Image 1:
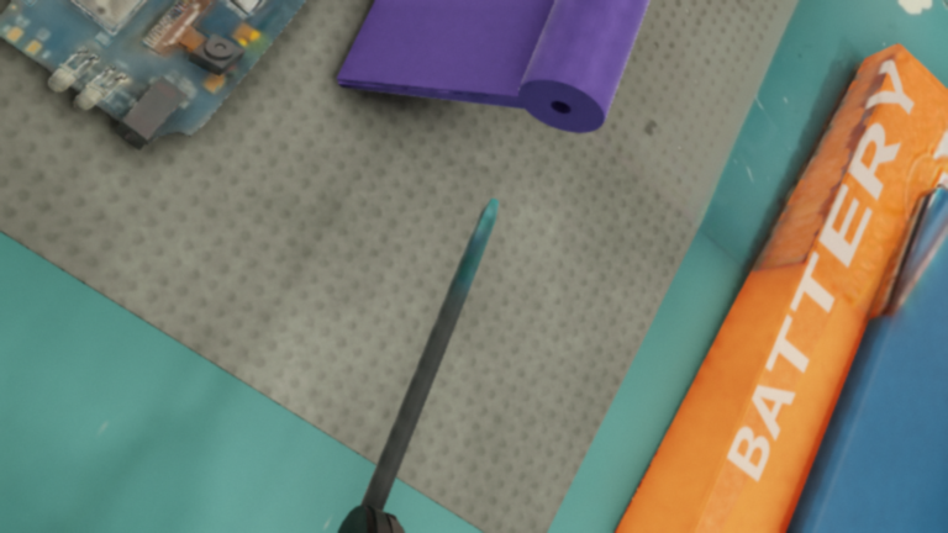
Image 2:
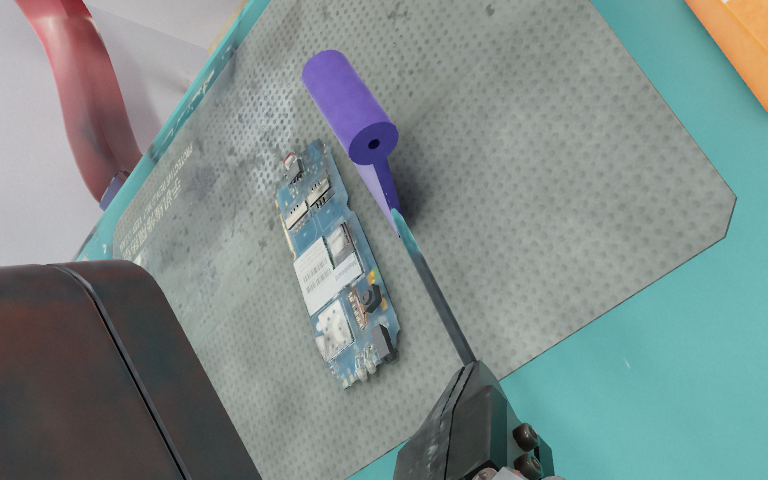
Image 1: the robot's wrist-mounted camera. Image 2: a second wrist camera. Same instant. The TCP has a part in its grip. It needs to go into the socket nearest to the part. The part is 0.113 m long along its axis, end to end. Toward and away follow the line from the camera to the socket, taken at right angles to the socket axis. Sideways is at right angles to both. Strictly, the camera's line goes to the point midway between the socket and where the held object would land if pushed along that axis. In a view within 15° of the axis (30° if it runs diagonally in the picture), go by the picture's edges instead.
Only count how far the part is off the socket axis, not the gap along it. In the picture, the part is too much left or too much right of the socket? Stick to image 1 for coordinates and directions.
Too much left
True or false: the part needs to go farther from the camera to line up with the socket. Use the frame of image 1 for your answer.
True
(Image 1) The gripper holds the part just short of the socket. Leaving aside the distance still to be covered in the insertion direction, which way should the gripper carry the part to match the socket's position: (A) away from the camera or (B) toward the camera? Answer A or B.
A
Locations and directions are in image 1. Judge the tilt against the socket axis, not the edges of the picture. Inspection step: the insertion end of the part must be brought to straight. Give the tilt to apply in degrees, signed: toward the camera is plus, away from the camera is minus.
6.2°
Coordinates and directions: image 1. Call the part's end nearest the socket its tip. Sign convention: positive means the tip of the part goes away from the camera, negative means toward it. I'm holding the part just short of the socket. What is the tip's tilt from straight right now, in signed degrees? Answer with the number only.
6.2
